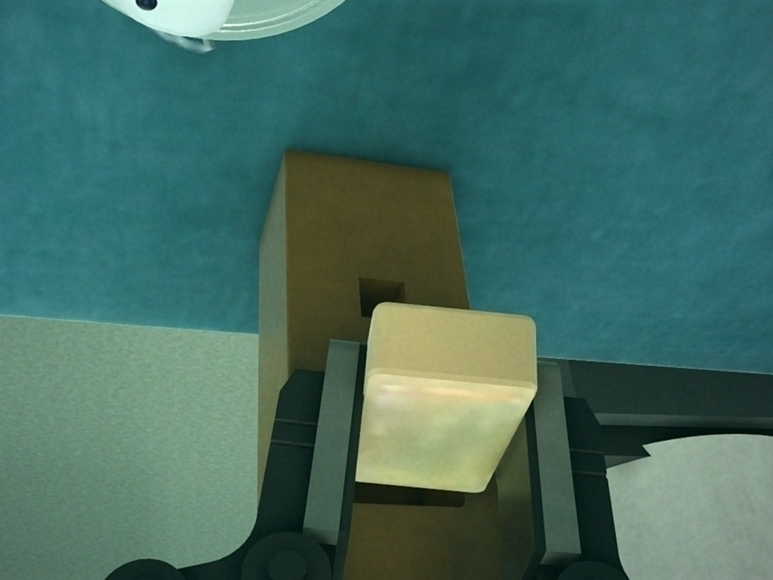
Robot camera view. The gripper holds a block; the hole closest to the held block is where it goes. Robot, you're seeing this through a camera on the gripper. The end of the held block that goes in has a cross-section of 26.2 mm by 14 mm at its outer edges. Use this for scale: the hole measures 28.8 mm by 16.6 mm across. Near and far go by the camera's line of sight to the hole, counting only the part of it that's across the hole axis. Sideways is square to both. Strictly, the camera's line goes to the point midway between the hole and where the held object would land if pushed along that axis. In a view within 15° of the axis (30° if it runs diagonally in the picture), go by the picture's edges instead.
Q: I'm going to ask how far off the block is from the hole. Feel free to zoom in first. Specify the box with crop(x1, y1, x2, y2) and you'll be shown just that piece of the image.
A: crop(260, 150, 690, 580)
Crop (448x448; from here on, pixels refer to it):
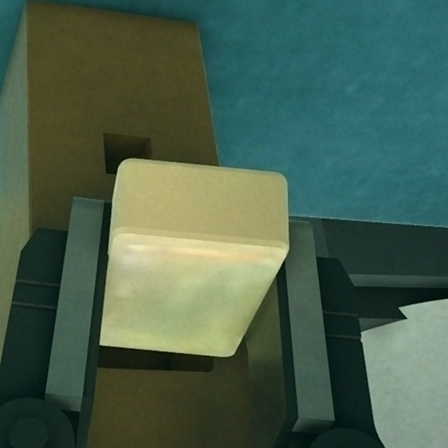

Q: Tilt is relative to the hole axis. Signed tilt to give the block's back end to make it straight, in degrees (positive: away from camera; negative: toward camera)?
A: +7°

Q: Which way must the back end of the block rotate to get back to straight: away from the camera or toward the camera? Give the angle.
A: Away from the camera, 7°

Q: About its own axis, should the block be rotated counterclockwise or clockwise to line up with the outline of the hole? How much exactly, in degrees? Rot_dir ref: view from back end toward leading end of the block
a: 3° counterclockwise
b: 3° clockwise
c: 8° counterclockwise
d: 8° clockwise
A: c

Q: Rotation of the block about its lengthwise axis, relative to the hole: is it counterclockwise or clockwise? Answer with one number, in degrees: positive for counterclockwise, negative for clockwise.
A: -8

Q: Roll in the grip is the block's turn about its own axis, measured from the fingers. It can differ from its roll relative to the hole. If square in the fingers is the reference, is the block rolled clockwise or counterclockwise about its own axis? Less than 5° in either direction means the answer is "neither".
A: neither

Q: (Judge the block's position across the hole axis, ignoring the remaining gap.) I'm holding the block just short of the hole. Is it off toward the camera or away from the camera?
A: It's off toward the camera.

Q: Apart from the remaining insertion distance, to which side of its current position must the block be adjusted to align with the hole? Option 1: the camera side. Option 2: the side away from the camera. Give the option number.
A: 2

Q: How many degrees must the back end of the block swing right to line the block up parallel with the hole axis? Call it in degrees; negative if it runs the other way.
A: 7

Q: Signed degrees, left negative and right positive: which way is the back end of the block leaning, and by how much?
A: -7°
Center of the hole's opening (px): (144, 332)
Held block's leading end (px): (162, 319)
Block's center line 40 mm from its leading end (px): (197, 209)
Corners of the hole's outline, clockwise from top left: (74, 291), (205, 300), (214, 373), (77, 366)
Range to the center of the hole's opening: 20.2 cm
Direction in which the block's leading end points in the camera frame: [-0.10, 0.57, 0.82]
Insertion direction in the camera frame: [-0.27, 0.58, 0.76]

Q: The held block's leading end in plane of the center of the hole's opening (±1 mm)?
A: No
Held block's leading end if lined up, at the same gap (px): (173, 286)
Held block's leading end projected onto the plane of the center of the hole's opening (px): (133, 363)
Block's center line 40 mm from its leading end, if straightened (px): (240, 203)
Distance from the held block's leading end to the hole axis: 7.7 mm
